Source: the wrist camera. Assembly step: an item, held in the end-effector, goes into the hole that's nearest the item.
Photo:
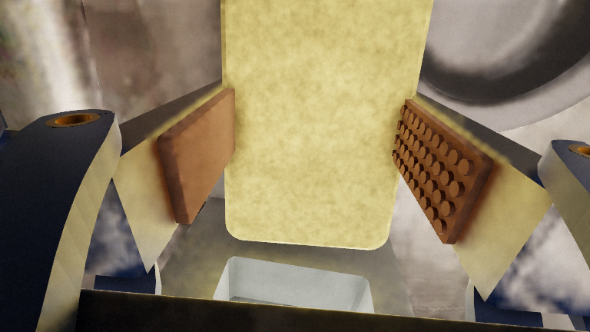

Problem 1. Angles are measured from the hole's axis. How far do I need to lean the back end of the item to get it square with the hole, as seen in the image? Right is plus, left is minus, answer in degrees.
5°
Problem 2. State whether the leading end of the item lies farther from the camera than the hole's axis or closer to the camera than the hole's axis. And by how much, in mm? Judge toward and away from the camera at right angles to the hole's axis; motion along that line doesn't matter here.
11.8 mm farther
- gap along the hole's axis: 20.5 mm
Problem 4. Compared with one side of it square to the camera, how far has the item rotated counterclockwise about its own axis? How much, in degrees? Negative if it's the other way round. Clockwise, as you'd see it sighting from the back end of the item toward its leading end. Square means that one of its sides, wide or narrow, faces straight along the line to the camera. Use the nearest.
+2
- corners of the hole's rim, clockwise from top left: [229, 255], [368, 277], [377, 330], [210, 303]
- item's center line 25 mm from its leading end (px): [309, 177]
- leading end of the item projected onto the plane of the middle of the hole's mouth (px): [299, 265]
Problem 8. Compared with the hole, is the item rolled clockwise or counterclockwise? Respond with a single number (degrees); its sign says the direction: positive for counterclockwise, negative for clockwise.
+2
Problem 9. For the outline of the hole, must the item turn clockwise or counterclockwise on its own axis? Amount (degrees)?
2 degrees clockwise
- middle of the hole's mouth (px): [296, 289]
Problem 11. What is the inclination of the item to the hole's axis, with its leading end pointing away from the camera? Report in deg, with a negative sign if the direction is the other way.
-12
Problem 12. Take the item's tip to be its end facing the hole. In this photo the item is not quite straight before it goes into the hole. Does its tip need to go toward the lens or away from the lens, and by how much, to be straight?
Away from the lens, 12°
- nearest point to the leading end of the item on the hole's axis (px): [302, 255]
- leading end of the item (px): [305, 233]
